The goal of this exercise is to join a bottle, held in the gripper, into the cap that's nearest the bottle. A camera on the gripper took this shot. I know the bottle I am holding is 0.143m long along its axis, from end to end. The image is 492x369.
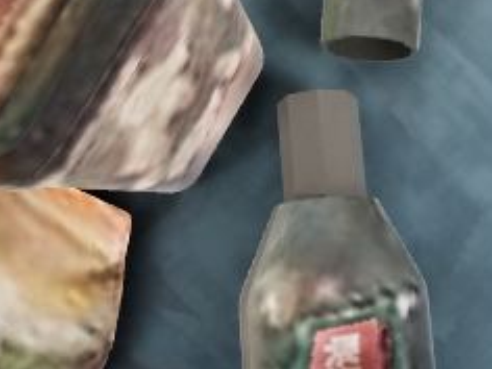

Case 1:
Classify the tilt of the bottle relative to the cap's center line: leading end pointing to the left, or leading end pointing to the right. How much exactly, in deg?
left, 8.7 degrees

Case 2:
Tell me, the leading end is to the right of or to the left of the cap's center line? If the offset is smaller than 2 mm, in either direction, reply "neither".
left

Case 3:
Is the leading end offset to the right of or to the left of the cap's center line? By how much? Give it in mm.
left, 13.5 mm

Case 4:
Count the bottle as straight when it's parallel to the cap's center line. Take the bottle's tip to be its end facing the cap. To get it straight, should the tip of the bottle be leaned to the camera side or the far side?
Lean it 5.2° to the camera side.

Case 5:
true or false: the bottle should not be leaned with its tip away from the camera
true

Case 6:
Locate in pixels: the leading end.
[317, 100]

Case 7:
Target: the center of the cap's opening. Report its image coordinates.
[369, 49]

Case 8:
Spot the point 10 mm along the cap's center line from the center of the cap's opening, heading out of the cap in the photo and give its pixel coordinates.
[367, 85]

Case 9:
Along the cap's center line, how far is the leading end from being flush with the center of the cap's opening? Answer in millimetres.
14.7 mm

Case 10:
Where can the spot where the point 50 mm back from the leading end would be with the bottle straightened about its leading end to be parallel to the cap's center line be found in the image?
[304, 281]
